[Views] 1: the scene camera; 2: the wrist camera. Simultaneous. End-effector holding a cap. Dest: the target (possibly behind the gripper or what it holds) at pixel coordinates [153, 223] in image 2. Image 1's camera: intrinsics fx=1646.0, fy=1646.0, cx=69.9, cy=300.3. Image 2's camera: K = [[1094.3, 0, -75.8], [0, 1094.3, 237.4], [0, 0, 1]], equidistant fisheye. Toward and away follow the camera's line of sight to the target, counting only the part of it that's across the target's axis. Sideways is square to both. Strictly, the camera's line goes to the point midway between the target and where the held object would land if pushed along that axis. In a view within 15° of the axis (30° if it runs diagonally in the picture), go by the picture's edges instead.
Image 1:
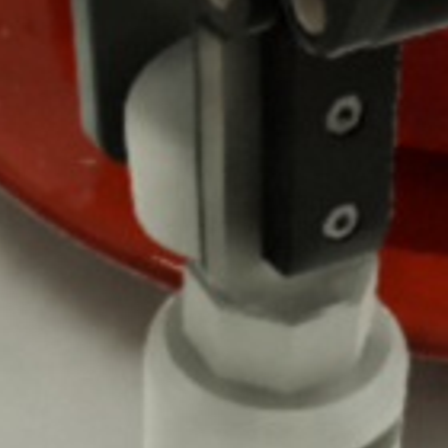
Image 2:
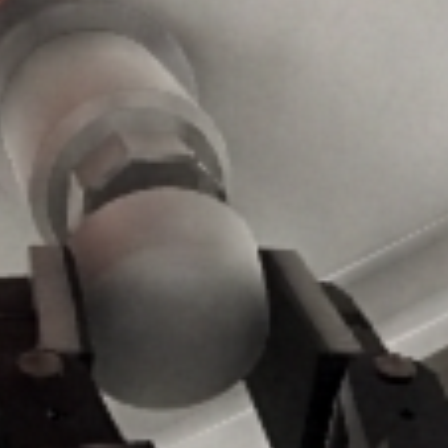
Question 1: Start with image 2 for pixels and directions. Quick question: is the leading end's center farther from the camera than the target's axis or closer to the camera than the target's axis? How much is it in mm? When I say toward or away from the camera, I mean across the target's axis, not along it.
2 mm farther
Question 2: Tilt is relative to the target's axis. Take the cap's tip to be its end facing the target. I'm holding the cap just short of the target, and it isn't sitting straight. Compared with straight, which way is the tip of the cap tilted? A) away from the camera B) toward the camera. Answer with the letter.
B
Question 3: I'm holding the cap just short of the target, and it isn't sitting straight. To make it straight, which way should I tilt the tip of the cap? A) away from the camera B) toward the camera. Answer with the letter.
A
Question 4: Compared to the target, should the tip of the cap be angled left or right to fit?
Left.
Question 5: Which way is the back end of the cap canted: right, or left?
It's canted left.
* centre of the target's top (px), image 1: (281, 260)
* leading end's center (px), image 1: (254, 181)
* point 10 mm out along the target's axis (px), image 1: (285, 203)
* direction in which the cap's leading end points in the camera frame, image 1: [0.22, 0.73, 0.65]
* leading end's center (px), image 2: (158, 278)
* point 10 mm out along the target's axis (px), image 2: (167, 247)
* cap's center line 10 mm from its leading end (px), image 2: (167, 316)
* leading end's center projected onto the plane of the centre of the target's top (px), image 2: (140, 243)
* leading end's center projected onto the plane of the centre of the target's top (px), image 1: (250, 260)
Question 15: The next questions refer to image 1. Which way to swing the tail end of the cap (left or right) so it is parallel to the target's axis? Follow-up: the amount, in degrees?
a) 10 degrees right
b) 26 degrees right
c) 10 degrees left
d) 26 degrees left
a
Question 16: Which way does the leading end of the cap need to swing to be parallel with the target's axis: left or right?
left
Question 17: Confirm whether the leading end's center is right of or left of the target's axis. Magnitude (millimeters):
4 mm left
